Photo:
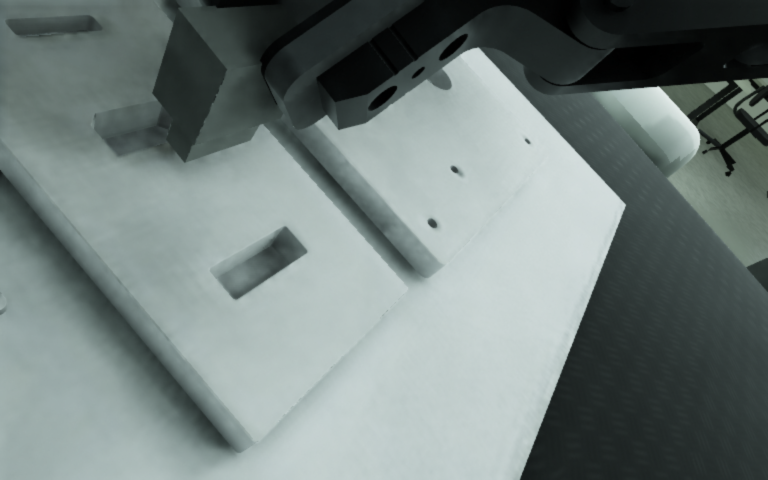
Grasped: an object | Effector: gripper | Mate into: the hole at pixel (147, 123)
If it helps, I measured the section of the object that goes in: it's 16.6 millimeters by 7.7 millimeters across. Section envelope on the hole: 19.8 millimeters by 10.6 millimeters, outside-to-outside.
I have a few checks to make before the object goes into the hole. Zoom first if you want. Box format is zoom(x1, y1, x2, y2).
zoom(0, 0, 340, 340)
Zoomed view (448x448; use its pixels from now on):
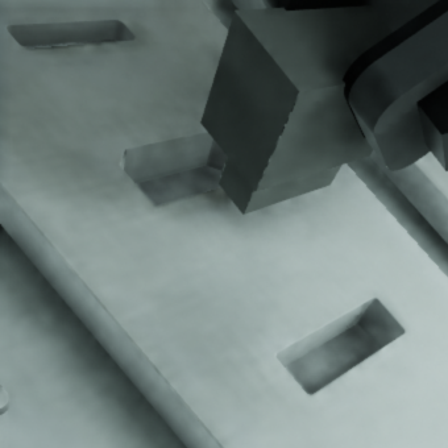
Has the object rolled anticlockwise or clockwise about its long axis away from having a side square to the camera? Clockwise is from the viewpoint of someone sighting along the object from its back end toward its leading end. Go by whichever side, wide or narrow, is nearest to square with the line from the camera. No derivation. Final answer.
clockwise
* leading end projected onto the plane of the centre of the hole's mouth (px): [262, 208]
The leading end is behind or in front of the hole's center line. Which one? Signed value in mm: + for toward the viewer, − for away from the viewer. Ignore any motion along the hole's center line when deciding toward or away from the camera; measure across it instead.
4.4
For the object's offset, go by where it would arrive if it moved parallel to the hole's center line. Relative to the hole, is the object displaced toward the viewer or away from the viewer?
Toward the viewer
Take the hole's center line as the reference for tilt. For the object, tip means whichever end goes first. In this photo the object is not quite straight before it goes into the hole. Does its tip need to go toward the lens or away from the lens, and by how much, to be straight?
Toward the lens, 3°
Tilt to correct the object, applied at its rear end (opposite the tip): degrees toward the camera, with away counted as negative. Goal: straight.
-3°
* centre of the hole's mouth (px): [194, 163]
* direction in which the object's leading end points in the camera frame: [-0.56, 0.47, 0.68]
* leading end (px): [274, 179]
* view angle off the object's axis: 44°
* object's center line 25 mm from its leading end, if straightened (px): [327, 44]
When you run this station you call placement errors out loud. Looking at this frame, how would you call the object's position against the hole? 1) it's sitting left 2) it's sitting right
2
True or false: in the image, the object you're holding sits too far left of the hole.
False
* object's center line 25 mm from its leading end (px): [333, 53]
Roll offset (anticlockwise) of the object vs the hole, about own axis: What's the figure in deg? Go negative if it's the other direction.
0
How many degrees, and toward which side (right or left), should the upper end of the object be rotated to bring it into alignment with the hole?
2° to the left
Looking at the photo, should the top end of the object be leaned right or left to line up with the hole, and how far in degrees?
Left, 2°
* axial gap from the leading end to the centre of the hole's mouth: 7.0 mm
